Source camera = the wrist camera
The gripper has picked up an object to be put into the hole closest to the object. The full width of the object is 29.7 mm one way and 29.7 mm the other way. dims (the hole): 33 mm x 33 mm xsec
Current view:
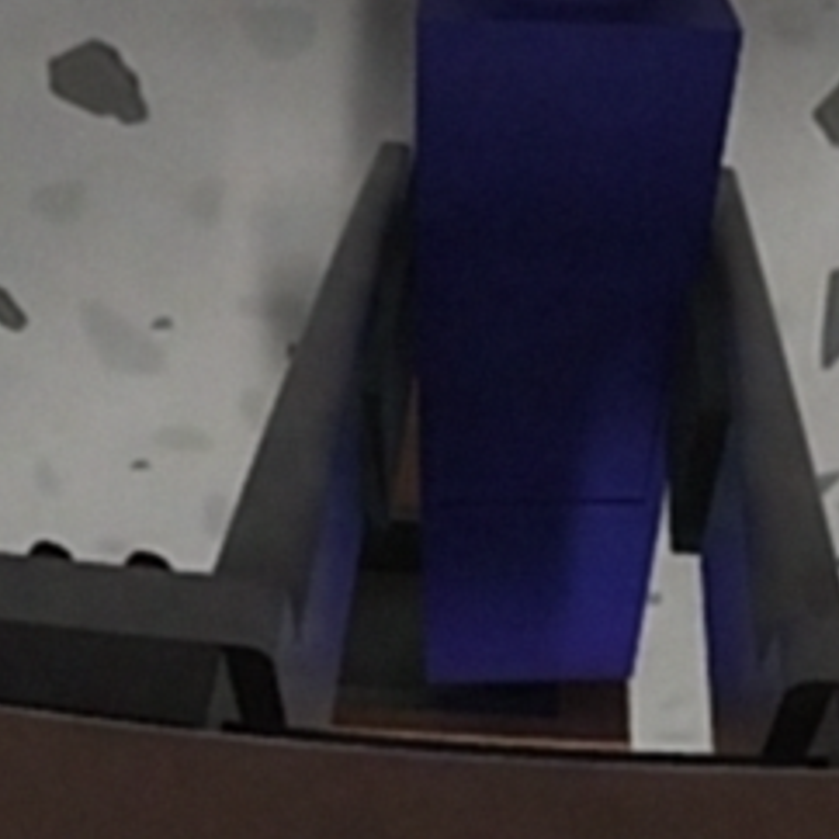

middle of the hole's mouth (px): (430, 602)
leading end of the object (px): (524, 600)
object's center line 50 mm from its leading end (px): (541, 345)
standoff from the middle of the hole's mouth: 1.9 mm
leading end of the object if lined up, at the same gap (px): (429, 594)
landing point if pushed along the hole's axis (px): (524, 608)
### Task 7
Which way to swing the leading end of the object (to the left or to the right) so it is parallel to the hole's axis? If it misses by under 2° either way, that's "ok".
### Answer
ok
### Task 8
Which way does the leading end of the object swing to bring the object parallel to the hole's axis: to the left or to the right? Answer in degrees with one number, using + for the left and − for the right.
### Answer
0
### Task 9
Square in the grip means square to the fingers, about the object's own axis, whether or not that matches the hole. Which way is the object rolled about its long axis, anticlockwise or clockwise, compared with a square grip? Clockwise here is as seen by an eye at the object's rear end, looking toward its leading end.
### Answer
anticlockwise
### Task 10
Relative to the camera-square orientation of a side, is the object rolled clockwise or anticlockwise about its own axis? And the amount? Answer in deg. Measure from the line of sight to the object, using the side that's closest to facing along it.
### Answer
anticlockwise, 6°
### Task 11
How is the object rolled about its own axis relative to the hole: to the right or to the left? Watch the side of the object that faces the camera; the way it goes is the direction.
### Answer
right
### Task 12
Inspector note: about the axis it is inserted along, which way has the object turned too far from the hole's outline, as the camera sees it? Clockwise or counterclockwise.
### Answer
counterclockwise
